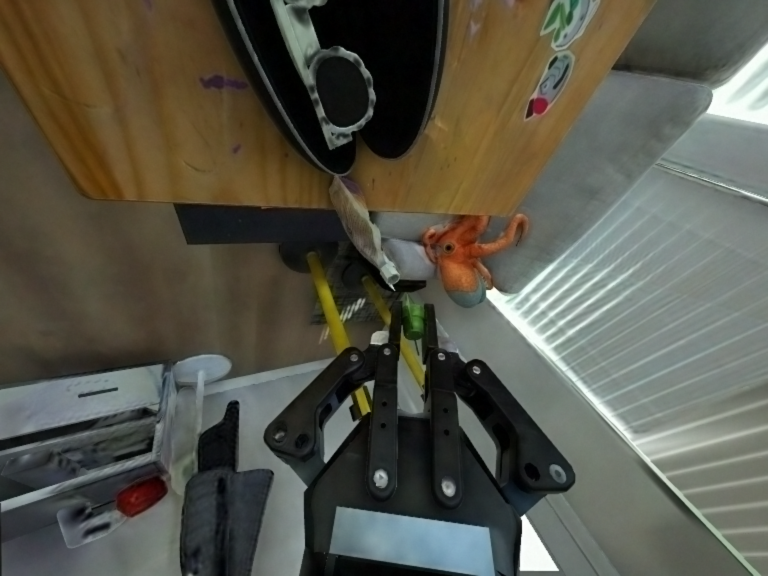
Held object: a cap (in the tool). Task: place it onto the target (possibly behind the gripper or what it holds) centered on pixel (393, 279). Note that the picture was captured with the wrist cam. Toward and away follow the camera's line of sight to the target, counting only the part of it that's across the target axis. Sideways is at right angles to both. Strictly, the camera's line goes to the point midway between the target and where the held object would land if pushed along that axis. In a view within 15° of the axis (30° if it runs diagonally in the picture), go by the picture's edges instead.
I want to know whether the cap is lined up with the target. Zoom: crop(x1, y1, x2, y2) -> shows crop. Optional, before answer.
crop(360, 240, 460, 340)
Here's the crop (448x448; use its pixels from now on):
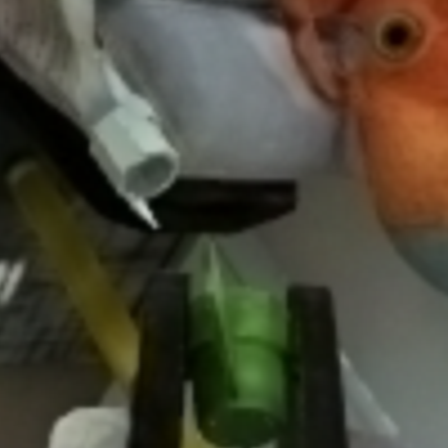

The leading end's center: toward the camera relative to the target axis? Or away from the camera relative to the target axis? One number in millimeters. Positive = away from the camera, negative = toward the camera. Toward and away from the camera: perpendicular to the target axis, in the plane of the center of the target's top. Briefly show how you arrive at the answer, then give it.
Leading end at (233, 320), target at (149, 176)
Gap along the axis ≈ 30.3 mm
Pushed straight on, it lands at (149, 192)
Its miss has a component of 13.2 px away from the camera
Scale that way ≈ 3.34 px/mm
Offset = 13.2 / 3.34 = 4.0 mm
Answer: 4.0

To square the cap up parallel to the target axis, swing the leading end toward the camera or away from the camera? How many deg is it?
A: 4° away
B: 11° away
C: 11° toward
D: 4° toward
C

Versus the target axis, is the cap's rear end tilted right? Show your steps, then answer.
Leading end at (233, 320)
20 mm back along its center line: (242, 430)
If it were straight, that would be at (298, 420)
The difference has a component of 52.7 px left
At about 6.71 px/mm, that's 52.7 / 6.71 = 7.9 mm
Its rear end leans asin(7.9 / 20) = 23° that way, so its leading end points right
Answer: No
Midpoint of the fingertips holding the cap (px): (232, 316)
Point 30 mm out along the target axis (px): (233, 303)
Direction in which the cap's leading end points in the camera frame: [0.01, -0.75, 0.66]
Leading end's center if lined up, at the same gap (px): (234, 305)
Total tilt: 26°
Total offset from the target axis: 4.2 mm
